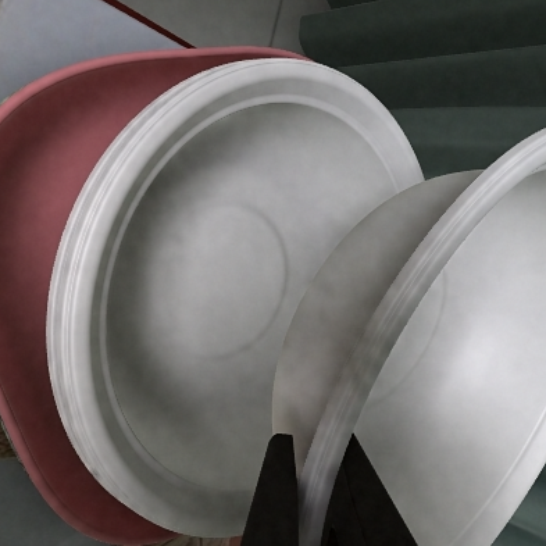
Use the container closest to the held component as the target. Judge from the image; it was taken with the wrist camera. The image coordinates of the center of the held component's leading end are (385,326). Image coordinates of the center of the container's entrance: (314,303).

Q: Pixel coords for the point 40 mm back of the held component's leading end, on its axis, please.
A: (500,393)
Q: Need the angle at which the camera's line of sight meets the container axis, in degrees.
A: 47°
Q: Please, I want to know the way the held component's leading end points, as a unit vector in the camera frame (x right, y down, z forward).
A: [-0.74, -0.36, 0.56]
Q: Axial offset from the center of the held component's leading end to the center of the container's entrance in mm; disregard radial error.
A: 18.4 mm
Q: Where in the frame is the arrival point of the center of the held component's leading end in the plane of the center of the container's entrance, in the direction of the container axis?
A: (339,314)
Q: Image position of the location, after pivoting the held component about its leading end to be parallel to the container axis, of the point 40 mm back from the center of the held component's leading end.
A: (510,358)
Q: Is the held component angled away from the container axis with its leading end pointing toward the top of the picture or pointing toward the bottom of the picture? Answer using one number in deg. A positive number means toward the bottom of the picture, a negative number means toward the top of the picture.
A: -13
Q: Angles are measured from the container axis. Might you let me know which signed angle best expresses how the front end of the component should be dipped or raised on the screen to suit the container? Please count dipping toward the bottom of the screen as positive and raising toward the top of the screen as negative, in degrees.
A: +13°
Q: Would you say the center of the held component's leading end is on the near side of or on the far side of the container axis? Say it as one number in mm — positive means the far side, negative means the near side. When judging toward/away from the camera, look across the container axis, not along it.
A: +12.4
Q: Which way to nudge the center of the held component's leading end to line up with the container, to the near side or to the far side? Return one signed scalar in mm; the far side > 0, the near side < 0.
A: -12.4
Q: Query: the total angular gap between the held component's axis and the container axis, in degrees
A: 13°
